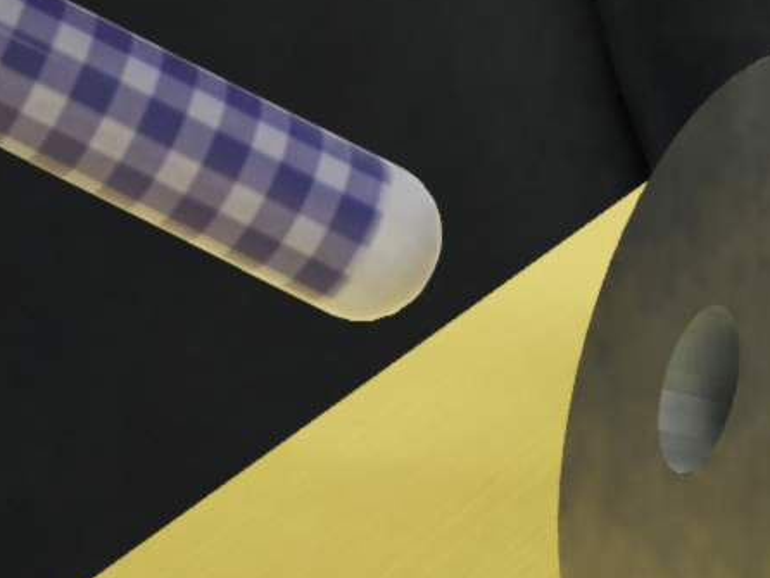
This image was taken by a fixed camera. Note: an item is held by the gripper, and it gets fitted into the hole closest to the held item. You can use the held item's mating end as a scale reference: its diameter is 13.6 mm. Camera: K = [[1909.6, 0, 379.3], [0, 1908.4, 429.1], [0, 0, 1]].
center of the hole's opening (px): [697, 388]
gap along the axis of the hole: 23.0 mm
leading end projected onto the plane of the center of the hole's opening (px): [667, 332]

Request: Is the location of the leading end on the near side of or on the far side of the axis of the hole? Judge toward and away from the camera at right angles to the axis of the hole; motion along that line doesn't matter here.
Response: far side

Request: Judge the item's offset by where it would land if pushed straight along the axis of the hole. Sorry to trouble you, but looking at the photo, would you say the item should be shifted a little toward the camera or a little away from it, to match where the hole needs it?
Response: toward

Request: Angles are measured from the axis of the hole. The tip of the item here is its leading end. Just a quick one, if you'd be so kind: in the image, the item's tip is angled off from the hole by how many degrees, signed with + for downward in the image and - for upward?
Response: +13°

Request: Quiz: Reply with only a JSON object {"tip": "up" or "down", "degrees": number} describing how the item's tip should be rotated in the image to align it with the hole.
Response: {"tip": "up", "degrees": 13}

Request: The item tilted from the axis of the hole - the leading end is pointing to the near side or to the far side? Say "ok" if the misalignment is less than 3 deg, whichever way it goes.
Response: far side

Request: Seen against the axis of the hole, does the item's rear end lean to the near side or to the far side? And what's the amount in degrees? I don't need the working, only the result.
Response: 4 deg to the near side
